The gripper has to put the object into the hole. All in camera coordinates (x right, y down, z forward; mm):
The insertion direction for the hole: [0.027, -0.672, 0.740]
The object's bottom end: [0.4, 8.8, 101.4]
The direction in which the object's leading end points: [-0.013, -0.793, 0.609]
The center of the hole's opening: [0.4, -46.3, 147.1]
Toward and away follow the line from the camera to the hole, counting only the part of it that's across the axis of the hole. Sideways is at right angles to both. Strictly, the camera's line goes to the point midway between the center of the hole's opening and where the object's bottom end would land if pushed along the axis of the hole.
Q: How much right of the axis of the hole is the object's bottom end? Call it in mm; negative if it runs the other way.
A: 2.1
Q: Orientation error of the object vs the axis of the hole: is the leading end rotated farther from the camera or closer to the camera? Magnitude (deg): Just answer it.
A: closer, 10 deg
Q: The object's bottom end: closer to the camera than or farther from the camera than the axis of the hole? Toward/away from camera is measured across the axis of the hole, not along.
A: farther
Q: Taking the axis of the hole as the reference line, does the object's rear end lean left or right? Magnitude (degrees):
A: right, 3 deg
